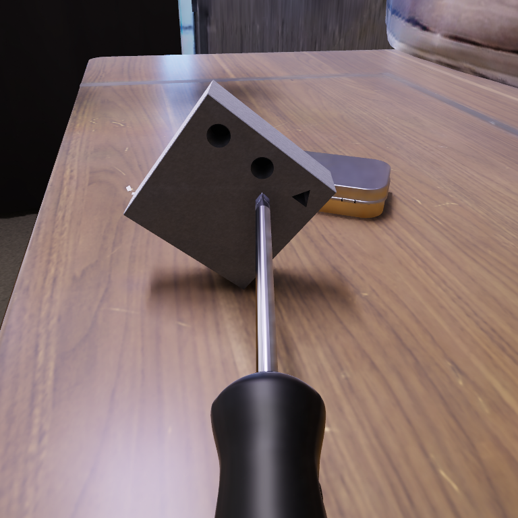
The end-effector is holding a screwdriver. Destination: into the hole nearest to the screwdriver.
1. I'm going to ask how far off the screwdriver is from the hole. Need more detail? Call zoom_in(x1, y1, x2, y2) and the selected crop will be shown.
zoom_in(230, 140, 330, 240)
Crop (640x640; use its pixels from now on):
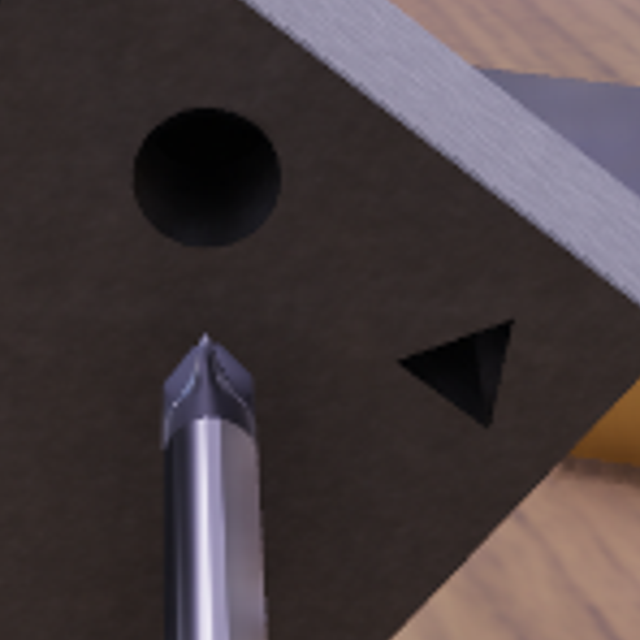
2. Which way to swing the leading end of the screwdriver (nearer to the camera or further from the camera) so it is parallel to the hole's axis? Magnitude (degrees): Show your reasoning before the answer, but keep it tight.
If it were straight, the screwdriver would be seen about 25° from end-on
It's seen about 30° from end-on
Its back end leans 30 - 25 = 5° further from the camera, so its leading end points nearer to the camera
Final answer: Further, 5 deg
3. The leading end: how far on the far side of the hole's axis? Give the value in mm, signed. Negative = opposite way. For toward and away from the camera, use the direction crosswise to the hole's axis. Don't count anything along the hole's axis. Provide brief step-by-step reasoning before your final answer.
Leading end at (207, 346), hole at (206, 178)
Gap along the axis ≈ 23.9 mm
Pushed straight in, it lands at (207, 207)
Its miss has a component of 28.9 px further from the camera
Scale that way ≈ 12.79 px/mm
Offset = 28.9 / 12.79 = 2.3 mm
Final answer: 2.3
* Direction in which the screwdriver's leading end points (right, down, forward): [-0.01, -0.61, 0.79]
